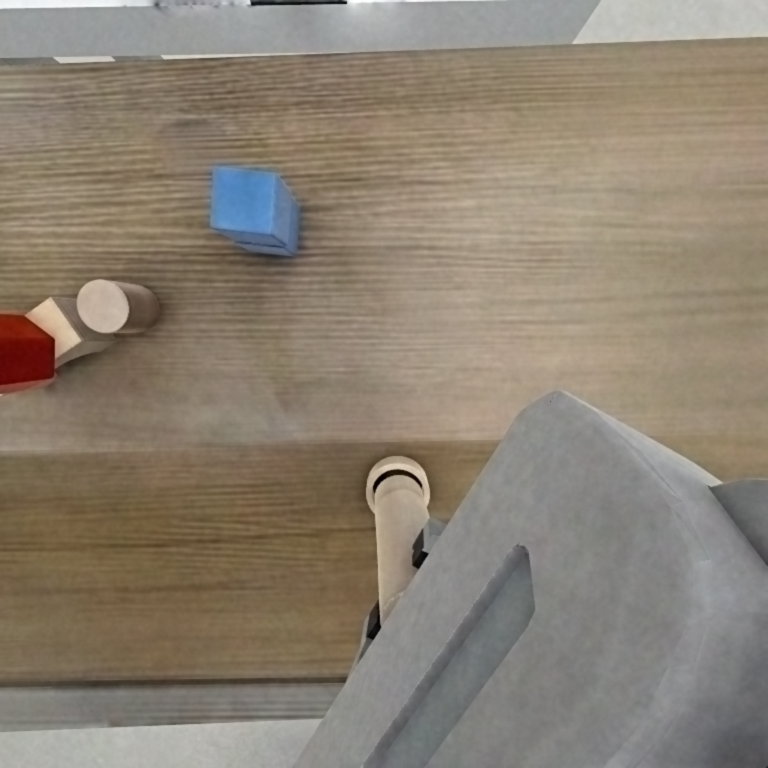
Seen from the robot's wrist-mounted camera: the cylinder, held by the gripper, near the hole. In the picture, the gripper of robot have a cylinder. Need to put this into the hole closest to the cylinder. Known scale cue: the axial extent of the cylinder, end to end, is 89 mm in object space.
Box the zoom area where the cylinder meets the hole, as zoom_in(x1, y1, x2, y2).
zoom_in(300, 450, 470, 620)
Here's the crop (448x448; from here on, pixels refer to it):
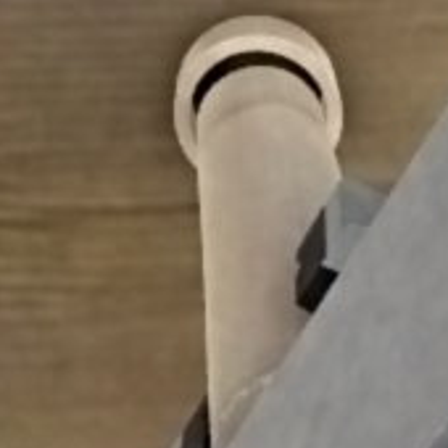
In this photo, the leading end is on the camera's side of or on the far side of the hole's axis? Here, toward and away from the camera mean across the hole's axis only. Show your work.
Leading end at (259, 122), hole at (258, 116)
Gap along the axis ≈ 7.5 mm
Pushed straight in, it lands at (259, 108)
Its miss has a component of 7.5 px towards the camera
Scale that way ≈ 3.95 px/mm
Offset = 7.5 / 3.95 = 1.9 mm
Final answer: Camera's side
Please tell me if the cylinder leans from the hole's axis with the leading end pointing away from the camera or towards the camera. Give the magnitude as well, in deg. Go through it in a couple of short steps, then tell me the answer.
If it were straight, the cylinder would be seen about 26° from end-on
It's seen about 31° from end-on
Its back end leans 31 - 26 = 5° away from the camera, so its leading end points towards the camera
Final answer: 5 deg towards
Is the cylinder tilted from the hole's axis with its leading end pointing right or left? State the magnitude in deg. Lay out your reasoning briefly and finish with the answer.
Leading end at (259, 122)
50 mm back along its center line: (282, 268)
If it were straight, that would be at (267, 246)
The difference has a component of 13.5 px right
At about 5.5 px/mm, that's 13.5 / 5.5 = 2.5 mm
Its back end leans asin(2.5 / 50) = 3° that way, so its leading end points left
Final answer: 3 deg left
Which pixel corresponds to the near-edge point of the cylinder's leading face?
(256, 64)
